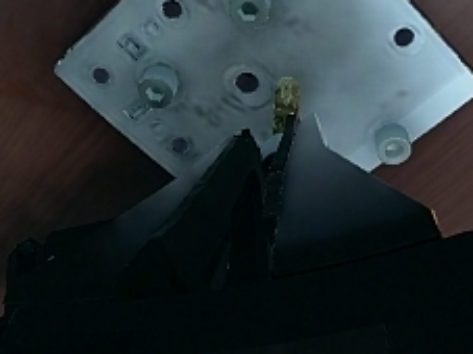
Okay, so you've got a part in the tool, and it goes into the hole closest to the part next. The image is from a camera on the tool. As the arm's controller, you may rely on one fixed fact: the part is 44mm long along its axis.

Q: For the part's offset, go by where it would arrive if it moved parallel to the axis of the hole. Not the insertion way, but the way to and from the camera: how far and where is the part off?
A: 6 mm too close to the camera
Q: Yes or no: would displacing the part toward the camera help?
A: No
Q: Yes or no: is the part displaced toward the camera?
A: Yes
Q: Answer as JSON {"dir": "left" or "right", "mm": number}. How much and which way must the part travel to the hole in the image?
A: {"dir": "left", "mm": 13}
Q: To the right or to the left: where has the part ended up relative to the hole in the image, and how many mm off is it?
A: To the right, 13 mm
